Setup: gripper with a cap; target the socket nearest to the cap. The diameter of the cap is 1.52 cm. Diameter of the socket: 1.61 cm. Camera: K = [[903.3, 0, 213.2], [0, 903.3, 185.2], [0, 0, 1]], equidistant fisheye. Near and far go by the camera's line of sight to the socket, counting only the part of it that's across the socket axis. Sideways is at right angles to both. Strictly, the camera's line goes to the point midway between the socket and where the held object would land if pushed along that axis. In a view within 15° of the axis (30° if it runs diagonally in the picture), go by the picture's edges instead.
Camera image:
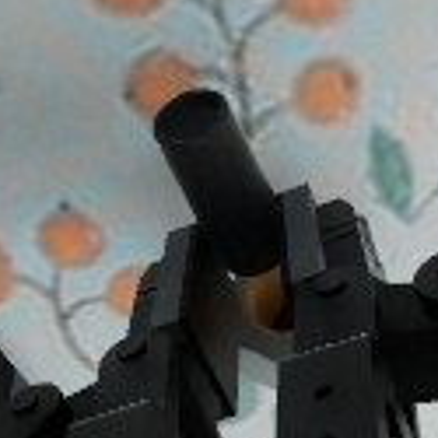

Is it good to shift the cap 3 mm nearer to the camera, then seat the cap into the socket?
No. Tilt the cap's tail end 13 degrees nearer to the camera, pivoting on its leading end. Then make that move, and push it straight in.
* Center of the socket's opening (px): (285, 296)
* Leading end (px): (255, 245)
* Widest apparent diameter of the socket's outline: 75 px
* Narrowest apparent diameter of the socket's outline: 68 px
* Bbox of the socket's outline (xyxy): [249, 262, 322, 331]
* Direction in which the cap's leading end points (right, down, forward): [0.33, 0.63, 0.70]
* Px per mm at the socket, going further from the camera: 4.2
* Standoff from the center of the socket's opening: 21 mm
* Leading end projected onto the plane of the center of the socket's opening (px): (277, 284)
